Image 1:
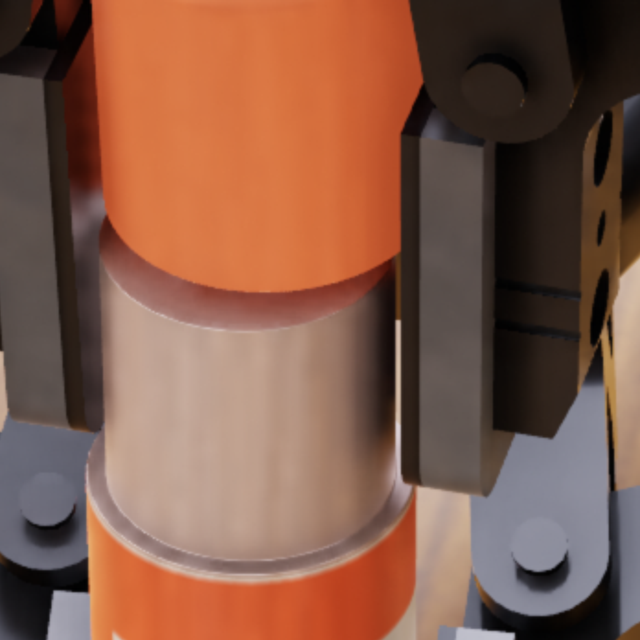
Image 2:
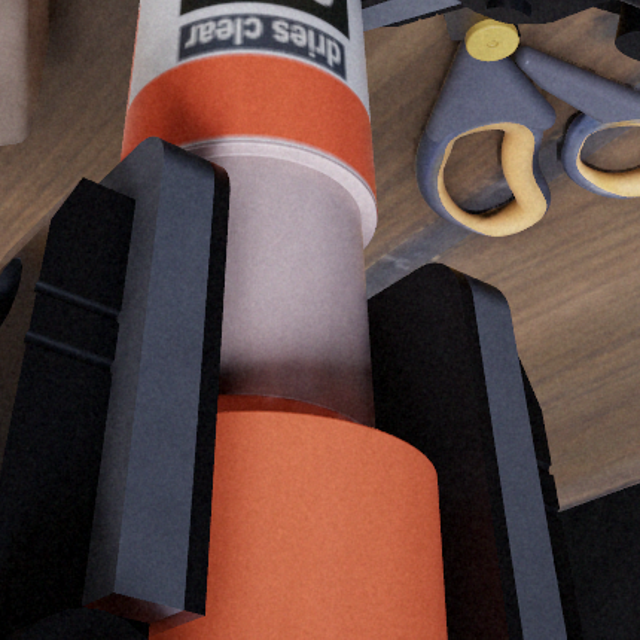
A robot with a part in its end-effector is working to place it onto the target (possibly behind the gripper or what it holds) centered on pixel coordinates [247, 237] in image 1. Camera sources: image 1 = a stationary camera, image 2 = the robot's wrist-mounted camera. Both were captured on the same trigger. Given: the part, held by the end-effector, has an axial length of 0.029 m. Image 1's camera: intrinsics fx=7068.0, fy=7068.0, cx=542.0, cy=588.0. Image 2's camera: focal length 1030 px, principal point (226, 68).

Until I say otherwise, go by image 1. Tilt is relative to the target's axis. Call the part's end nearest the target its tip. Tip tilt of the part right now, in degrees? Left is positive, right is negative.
-2°

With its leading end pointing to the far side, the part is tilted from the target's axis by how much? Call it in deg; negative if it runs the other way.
1

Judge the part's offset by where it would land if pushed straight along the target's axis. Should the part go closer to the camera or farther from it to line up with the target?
Closer

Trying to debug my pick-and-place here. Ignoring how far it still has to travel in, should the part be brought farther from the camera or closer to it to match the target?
Closer

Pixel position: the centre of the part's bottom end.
(271, 186)

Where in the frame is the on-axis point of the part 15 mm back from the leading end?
(264, 36)

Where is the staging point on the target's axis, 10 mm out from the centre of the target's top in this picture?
(245, 137)

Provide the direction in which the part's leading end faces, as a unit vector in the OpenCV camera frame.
[0.01, 0.75, 0.67]

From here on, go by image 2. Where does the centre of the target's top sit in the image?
(240, 452)

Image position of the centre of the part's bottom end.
(274, 475)

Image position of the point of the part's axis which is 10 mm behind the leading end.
(270, 604)

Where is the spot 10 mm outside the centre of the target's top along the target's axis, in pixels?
(238, 574)

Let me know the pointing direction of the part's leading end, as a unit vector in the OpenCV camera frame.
[0.06, -0.75, 0.66]

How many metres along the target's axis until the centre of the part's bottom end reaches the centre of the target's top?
0.0028 m

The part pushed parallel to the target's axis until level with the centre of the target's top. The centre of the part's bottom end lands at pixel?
(274, 443)

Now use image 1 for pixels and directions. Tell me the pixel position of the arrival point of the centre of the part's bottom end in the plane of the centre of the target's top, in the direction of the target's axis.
(272, 213)
